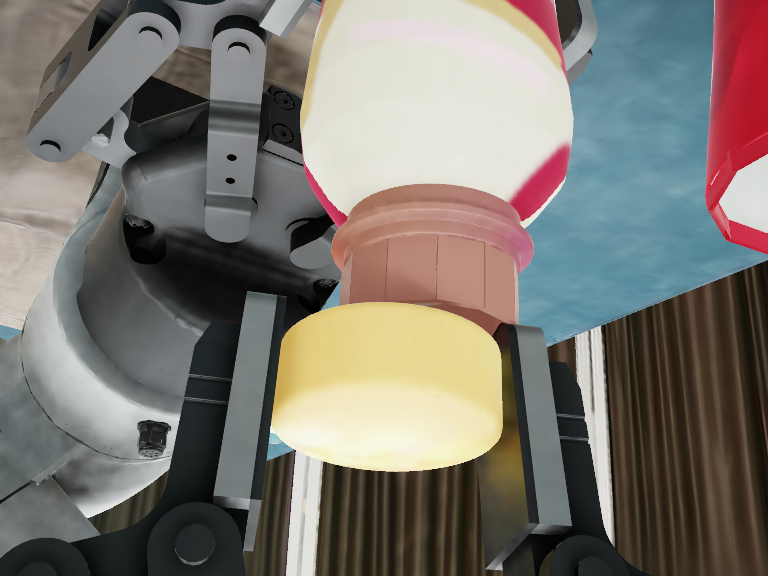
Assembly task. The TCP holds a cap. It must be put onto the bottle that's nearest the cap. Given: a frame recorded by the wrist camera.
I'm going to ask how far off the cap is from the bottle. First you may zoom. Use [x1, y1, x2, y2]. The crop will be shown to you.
[100, 116, 560, 576]
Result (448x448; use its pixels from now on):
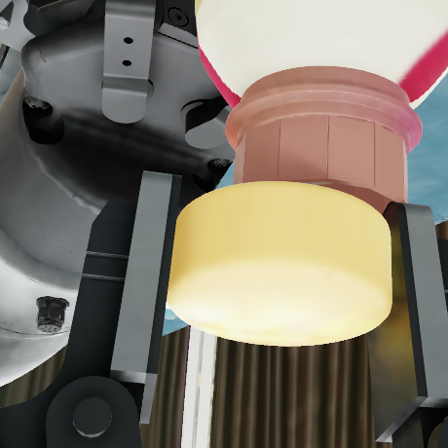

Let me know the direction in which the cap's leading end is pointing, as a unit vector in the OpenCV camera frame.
[0.04, -0.86, 0.51]

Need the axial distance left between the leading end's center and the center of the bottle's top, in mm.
4.5 mm

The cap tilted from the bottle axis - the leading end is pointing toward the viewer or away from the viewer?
Away

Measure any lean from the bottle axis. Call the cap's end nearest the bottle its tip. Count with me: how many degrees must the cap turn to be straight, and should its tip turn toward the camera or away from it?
7 degrees, toward the camera.

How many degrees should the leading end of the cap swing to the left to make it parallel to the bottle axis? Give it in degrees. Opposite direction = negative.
-1

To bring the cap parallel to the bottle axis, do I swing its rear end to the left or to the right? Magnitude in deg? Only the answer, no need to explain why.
Left, 1 degree

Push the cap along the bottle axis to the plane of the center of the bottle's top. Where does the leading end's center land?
(285, 203)

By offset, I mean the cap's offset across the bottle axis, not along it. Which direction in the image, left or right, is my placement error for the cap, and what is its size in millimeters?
Left, 6.3 mm

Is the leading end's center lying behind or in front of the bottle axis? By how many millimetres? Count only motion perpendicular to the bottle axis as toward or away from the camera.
In front, 4.8 mm

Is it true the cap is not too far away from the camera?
Yes

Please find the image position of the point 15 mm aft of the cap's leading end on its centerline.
(281, 305)

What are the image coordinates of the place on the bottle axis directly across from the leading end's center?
(318, 236)

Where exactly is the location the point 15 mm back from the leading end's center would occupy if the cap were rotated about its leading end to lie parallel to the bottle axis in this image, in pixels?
(279, 308)

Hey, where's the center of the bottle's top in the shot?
(319, 213)

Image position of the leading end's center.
(284, 226)

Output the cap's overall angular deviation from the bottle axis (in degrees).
7 degrees
